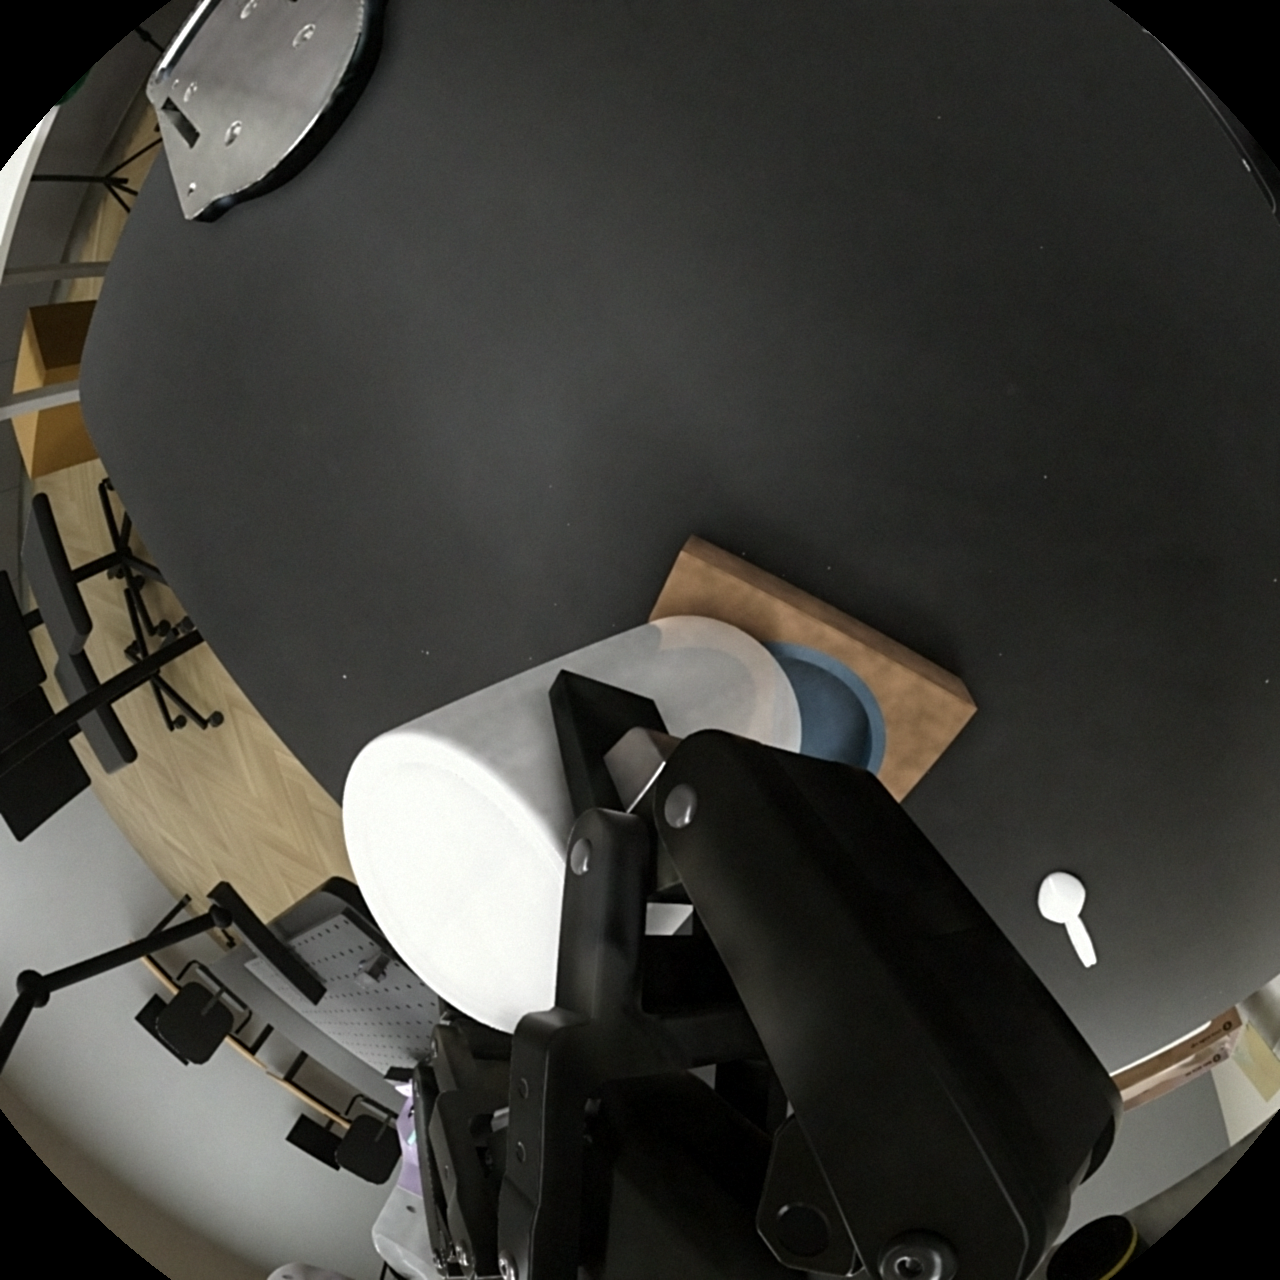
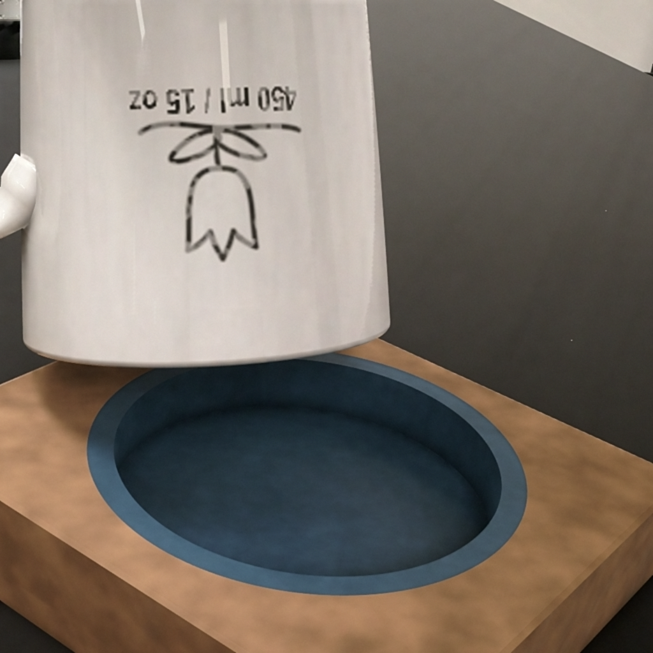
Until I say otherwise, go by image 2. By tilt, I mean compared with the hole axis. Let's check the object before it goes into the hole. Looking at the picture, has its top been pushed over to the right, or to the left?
Left

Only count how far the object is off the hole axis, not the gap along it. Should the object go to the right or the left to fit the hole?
It should go to the right.

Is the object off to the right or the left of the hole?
It's off to the left.

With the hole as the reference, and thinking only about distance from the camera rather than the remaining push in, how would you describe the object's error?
Further from the camera than the target

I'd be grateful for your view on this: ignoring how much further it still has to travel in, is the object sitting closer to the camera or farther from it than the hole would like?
farther

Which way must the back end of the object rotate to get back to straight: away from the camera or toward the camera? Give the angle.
Toward the camera, 17°

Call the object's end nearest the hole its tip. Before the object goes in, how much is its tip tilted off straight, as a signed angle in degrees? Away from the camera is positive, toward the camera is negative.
-17°

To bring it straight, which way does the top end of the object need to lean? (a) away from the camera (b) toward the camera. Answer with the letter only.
b
